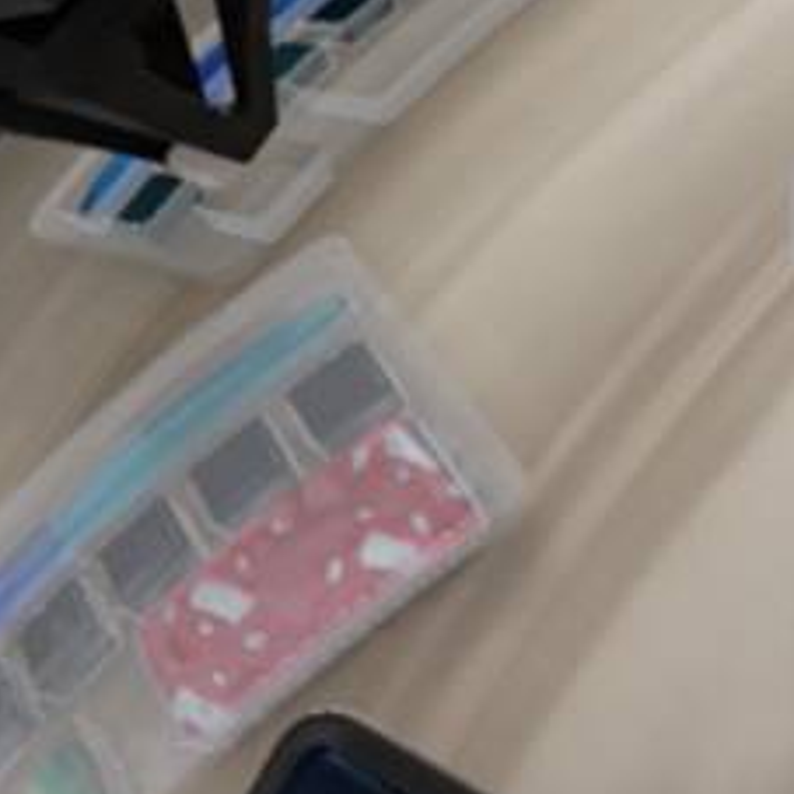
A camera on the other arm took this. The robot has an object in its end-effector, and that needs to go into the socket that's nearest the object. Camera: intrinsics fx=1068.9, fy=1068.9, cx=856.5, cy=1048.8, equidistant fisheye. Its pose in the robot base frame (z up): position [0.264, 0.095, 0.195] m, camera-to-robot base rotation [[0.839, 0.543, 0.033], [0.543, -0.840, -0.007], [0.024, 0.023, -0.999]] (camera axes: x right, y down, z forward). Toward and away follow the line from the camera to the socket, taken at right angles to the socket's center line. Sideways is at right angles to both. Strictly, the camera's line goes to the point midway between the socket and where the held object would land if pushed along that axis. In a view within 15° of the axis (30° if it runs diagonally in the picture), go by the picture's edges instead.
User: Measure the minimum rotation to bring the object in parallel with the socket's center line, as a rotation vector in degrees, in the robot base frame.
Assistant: [0, 0, 0]
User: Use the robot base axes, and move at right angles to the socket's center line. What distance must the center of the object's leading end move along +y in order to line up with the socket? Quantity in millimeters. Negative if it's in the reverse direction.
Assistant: 3.8
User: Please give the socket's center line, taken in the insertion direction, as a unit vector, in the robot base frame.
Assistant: [0.00, 0.00, -1.00]
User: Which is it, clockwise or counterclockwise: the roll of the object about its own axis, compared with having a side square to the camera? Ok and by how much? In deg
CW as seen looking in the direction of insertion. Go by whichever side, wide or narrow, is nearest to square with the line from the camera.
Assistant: counterclockwise, 21.0°
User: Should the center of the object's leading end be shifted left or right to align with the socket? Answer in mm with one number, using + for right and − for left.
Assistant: 4.0
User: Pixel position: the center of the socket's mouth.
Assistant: (255, 174)
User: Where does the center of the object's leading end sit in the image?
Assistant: (225, 159)
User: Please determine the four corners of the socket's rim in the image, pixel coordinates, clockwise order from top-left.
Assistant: (255, 132), (326, 145), (256, 220), (188, 205)
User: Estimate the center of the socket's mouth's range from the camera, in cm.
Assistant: 31.8 cm
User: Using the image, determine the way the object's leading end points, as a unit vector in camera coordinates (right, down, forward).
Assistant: [-0.03, -0.03, 1.00]
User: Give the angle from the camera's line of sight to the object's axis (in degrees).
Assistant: 56.2°
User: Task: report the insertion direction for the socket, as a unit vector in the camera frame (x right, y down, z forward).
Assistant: [-0.02, -0.02, 1.00]
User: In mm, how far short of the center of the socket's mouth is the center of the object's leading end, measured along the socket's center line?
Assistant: 10.7 mm
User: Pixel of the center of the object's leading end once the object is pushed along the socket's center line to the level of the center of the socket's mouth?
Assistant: (243, 184)
